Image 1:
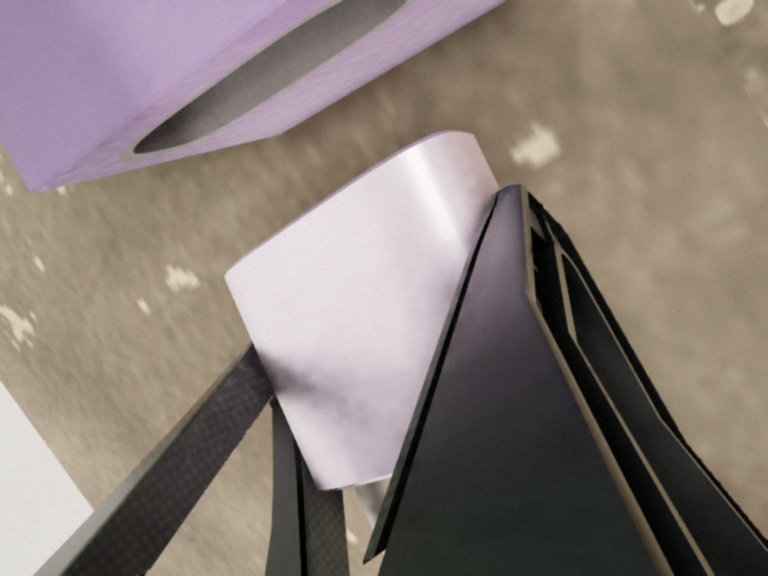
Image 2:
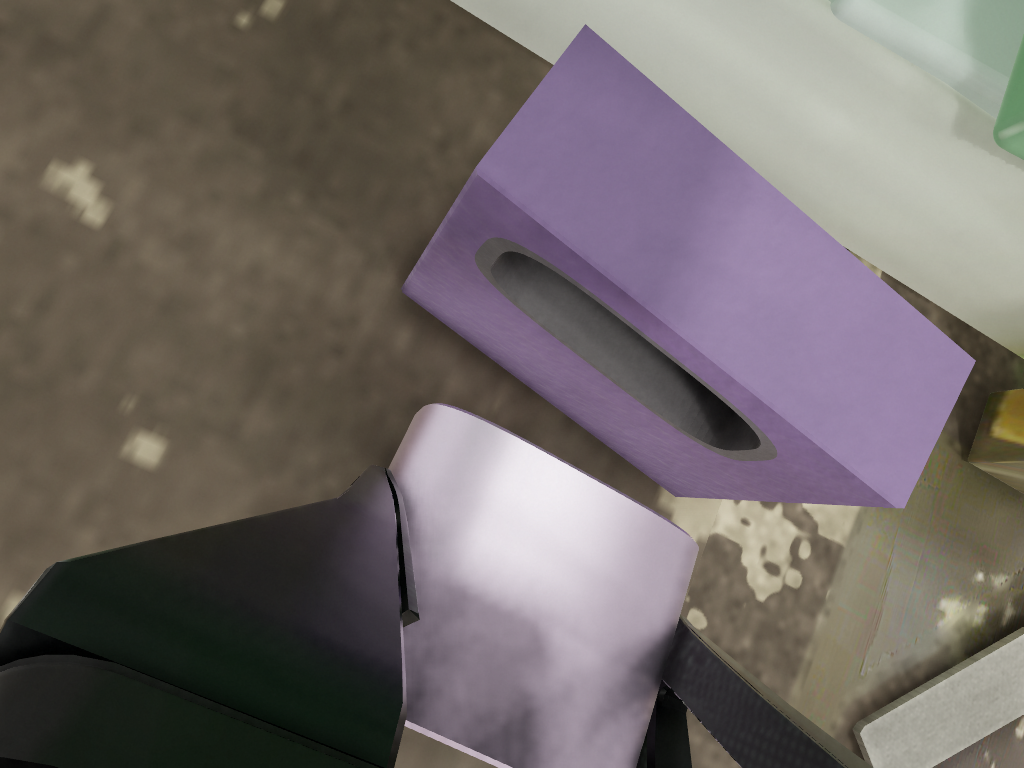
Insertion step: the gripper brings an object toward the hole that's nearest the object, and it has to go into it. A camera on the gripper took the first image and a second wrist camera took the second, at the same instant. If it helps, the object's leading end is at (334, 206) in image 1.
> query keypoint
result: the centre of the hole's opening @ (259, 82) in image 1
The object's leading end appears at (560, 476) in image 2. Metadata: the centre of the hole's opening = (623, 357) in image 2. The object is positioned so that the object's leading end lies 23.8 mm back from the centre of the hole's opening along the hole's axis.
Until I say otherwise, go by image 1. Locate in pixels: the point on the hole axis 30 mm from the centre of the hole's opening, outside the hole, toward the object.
(336, 244)
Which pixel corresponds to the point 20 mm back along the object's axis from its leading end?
(382, 310)
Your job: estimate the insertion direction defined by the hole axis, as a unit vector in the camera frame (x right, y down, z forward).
[-0.42, -0.89, -0.17]
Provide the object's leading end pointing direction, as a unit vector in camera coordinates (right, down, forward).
[-0.42, -0.91, 0.07]
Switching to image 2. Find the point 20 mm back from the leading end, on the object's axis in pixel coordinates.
(517, 587)
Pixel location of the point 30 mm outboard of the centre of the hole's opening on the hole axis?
(533, 500)
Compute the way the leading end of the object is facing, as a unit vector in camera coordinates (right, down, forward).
[0.37, -0.83, 0.42]
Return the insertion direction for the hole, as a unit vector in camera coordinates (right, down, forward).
[0.54, -0.80, 0.26]
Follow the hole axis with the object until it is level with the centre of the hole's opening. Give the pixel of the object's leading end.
(630, 366)
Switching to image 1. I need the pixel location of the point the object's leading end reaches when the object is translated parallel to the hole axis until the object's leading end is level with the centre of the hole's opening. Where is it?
(273, 75)
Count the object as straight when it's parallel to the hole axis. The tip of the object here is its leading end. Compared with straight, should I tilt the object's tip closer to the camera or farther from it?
Closer to the camera.
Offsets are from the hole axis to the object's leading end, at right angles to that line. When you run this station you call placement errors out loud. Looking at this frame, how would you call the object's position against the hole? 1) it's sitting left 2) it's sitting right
2
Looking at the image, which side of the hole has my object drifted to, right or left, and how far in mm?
Right, 2.6 mm
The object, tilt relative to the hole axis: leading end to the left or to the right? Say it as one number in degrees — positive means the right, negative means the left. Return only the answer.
+1
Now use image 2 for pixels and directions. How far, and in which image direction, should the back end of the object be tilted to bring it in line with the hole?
10° to the left
